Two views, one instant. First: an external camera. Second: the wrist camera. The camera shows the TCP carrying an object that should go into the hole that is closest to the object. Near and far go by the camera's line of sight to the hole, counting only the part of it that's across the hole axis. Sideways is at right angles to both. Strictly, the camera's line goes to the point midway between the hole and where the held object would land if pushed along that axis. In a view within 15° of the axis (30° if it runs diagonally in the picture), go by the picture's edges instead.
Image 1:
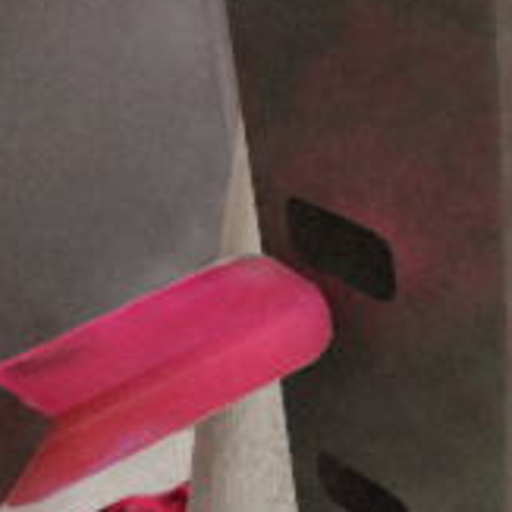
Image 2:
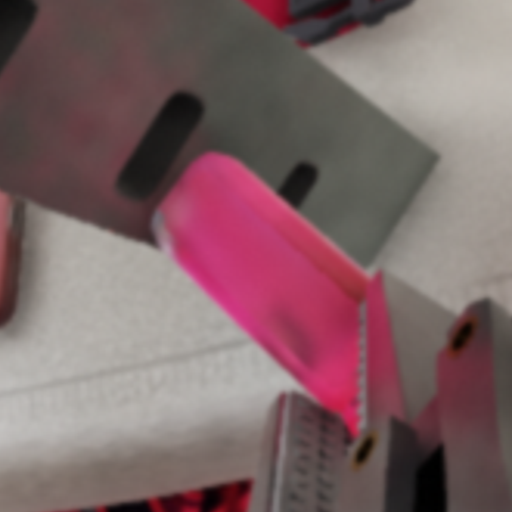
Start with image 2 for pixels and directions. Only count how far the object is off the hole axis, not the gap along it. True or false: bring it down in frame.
False

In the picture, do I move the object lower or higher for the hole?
Move it higher in the picture.

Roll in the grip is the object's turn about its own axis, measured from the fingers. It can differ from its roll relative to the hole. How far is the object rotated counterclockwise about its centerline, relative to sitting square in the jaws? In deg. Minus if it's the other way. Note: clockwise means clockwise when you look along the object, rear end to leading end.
-13

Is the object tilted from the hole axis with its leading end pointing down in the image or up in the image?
up

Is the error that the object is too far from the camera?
Yes
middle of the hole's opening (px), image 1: [338, 248]
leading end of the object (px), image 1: [299, 292]
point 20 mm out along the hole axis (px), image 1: [244, 304]
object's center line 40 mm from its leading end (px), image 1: [90, 396]
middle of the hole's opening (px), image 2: [160, 146]
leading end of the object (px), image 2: [183, 189]
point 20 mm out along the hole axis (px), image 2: [226, 195]
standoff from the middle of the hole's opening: 5 mm
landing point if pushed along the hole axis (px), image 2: [168, 177]
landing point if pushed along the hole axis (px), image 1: [321, 279]

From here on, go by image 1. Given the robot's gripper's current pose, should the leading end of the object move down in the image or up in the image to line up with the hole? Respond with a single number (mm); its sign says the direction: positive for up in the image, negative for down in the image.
3

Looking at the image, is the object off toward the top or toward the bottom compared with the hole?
It's off toward the bottom of the image.
